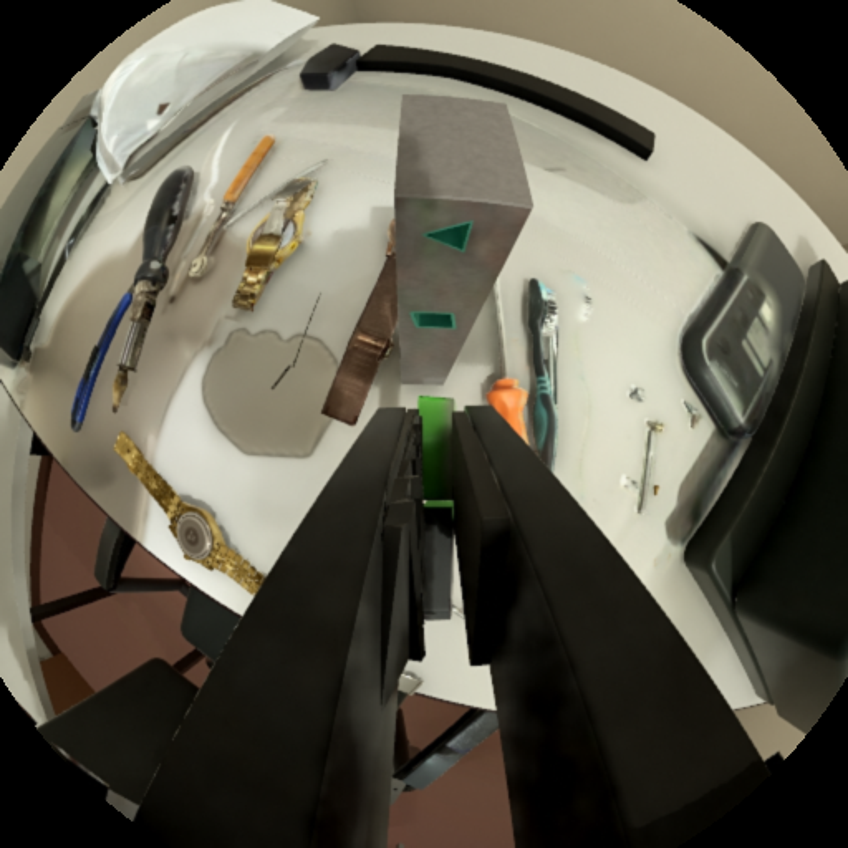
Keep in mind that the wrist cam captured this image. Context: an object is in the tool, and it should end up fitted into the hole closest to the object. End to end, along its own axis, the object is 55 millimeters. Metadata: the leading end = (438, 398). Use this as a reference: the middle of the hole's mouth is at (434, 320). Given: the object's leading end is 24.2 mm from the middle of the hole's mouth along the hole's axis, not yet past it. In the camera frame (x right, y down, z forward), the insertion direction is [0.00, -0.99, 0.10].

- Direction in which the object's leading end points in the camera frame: [0.01, -0.98, 0.22]
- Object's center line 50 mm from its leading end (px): (436, 599)
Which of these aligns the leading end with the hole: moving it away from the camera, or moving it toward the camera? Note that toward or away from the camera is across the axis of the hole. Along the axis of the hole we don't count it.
Away
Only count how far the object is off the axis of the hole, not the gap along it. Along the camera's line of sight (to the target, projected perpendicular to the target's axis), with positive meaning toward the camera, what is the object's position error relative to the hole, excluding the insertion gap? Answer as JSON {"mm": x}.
{"mm": 6.9}
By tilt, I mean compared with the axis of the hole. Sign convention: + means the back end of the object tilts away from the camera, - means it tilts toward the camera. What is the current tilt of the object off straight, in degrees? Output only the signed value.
-7
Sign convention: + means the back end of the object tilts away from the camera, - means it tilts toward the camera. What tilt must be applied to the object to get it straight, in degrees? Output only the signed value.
+7
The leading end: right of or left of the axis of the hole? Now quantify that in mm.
Right, 0.8 mm
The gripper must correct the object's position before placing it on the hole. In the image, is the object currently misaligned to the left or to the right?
To the right
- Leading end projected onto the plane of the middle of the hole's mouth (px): (437, 310)
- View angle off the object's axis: 73°
